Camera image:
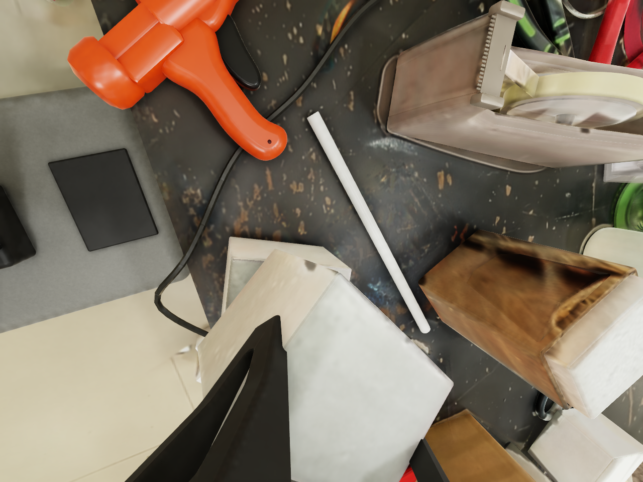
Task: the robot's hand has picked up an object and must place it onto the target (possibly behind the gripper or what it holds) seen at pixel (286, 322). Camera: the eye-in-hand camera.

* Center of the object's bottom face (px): (288, 330)
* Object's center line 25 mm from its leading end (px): (303, 347)
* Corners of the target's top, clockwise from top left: (230, 259), (353, 268), (332, 374), (217, 379)
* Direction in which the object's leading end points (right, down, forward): [-0.42, -0.08, 0.90]
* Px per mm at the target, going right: 1.5
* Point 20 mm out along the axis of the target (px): (292, 338)
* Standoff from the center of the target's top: 16 mm
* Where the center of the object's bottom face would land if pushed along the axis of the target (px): (284, 318)
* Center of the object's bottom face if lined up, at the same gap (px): (291, 335)

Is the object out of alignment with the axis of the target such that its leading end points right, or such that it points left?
Left

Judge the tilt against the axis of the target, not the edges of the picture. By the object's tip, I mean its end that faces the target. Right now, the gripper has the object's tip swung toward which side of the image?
Left

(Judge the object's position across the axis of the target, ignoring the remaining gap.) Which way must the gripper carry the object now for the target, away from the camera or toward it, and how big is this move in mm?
Away from the camera, 3 mm.

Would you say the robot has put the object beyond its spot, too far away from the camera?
No

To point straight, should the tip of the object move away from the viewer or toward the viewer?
toward

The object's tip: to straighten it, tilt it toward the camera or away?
Toward, by 5°.
